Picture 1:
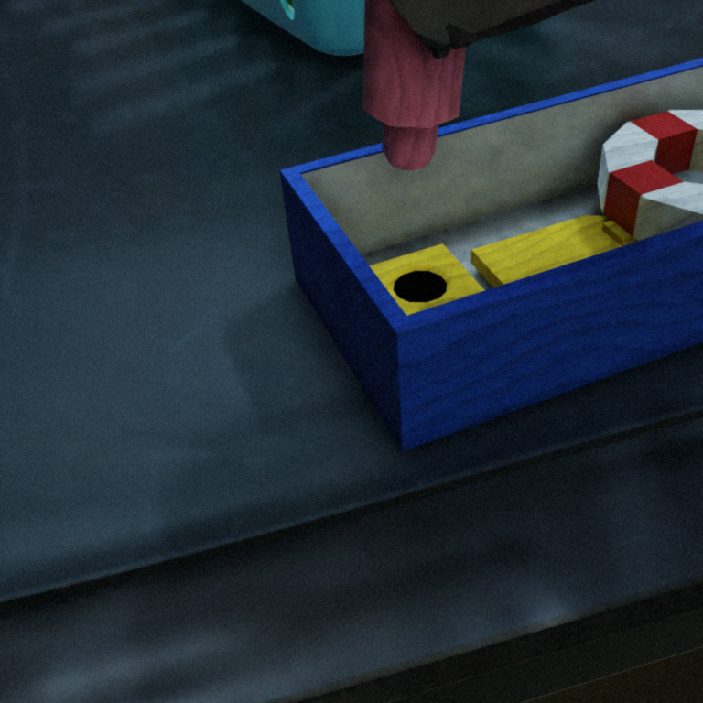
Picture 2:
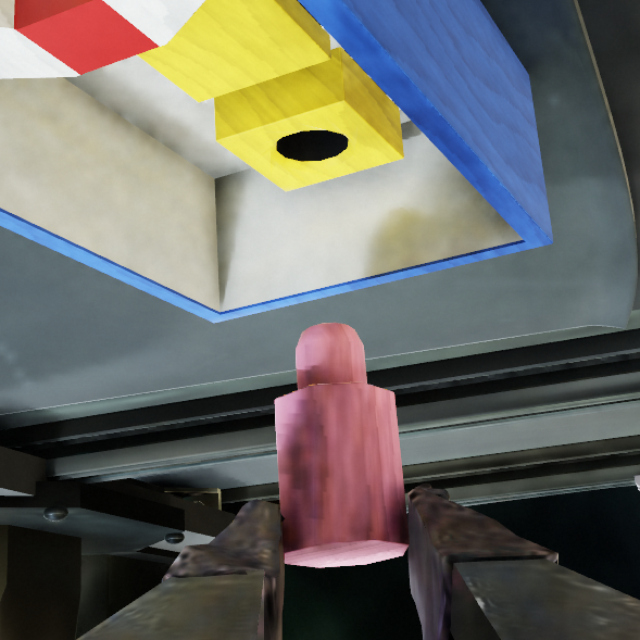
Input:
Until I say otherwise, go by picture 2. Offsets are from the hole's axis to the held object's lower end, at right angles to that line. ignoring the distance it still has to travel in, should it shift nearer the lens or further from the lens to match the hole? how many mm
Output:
nearer the lens, 1.7 mm
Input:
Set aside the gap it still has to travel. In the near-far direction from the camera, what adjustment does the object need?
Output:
Move it nearer the camera.
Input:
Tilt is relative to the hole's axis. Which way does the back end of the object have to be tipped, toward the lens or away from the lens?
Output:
Away from the lens
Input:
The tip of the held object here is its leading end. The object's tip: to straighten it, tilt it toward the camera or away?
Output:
Toward, by 5°.
